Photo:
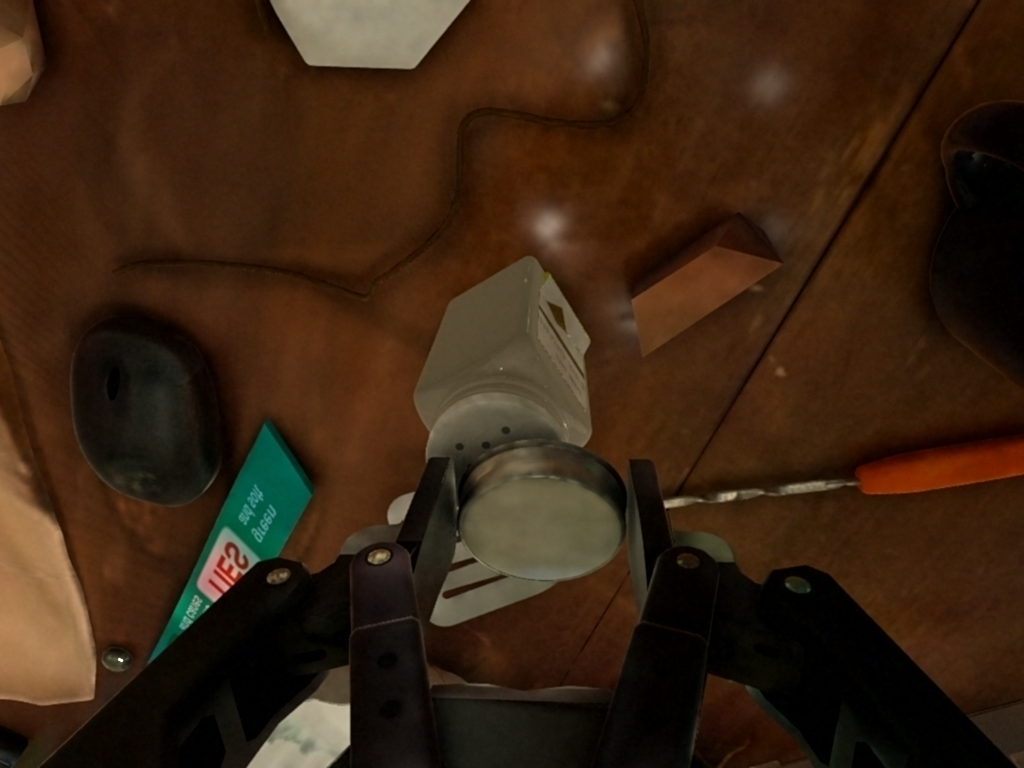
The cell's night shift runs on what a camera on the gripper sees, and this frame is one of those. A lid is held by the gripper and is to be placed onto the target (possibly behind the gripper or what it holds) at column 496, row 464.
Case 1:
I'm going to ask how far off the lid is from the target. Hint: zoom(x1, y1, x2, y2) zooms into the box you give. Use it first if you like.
zoom(270, 210, 720, 660)
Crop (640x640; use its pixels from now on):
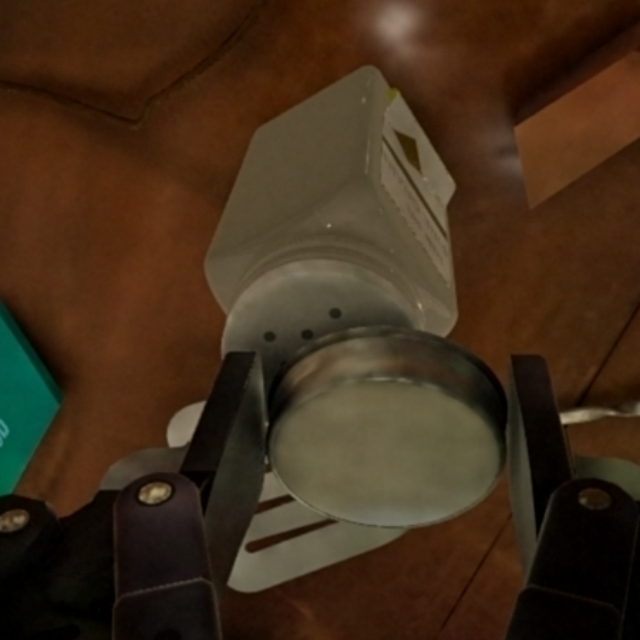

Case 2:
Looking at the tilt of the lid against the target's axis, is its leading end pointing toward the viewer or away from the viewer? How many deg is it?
toward, 10 degrees

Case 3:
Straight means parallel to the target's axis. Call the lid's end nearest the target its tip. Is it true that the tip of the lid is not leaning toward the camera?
No

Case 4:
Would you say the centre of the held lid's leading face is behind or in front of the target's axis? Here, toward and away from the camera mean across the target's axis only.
behind

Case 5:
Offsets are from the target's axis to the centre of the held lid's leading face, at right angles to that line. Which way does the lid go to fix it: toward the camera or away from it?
Toward the camera, 5.0 mm.

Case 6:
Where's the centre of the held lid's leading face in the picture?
x=386, y=411

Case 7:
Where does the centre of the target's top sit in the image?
x=321, y=361

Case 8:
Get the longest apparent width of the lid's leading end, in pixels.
240 px

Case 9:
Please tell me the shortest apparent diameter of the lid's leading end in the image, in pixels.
161 px

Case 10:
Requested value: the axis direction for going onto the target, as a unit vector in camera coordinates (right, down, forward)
[0.06, -0.48, 0.88]

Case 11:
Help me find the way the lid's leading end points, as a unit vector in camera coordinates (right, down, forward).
[0.06, -0.63, 0.78]

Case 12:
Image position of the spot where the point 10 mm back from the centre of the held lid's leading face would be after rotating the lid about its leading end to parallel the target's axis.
x=385, y=447

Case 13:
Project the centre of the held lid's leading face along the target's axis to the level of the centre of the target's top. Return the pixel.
x=387, y=388
